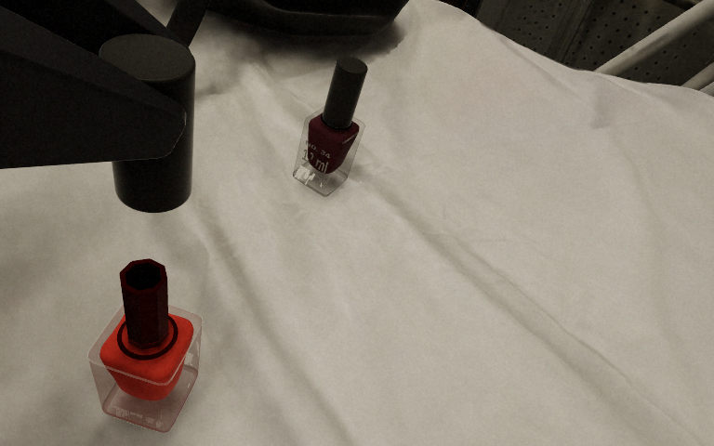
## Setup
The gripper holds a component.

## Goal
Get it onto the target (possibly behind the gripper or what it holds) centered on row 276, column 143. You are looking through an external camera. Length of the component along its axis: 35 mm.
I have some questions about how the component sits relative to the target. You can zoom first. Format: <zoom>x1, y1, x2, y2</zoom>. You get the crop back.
<zoom>0, 0, 420, 420</zoom>
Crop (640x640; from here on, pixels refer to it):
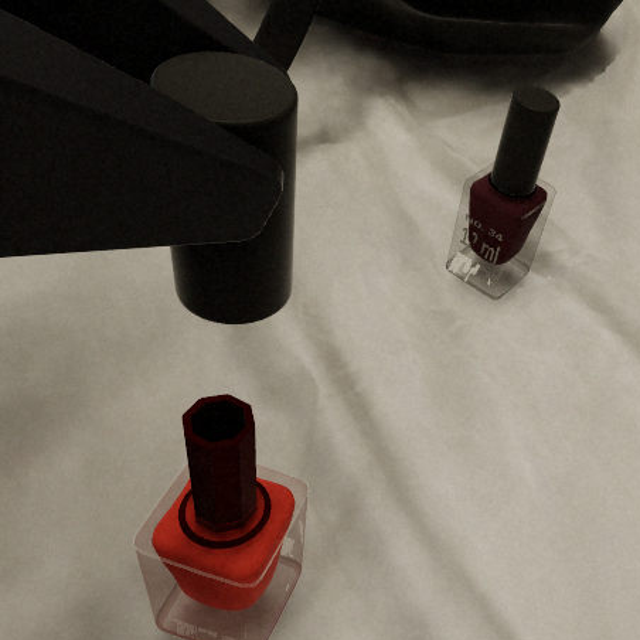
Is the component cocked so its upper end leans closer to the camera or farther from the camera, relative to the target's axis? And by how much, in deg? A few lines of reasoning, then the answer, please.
If it were straight, the component would be seen about 46° from end-on
It's seen about 46° from end-on
Its upper end leans 46 - 46 = 0°
Final answer: 0 degrees
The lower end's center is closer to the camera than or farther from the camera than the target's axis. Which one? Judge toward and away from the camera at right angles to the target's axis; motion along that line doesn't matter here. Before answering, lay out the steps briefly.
Lower end at (235, 286), target at (218, 420)
Gap along the axis ≈ 33.1 mm
Pushed straight on, it lands at (240, 413)
Its miss has a component of 4.7 px farther from the camera
Scale that way ≈ 4.31 px/mm
Offset = 4.7 / 4.31 = 1.1 mm
Final answer: farther
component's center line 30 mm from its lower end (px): (227, 117)
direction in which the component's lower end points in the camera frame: [-0.26, 0.67, 0.70]
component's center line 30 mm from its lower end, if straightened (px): (228, 116)
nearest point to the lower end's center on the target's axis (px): (208, 292)
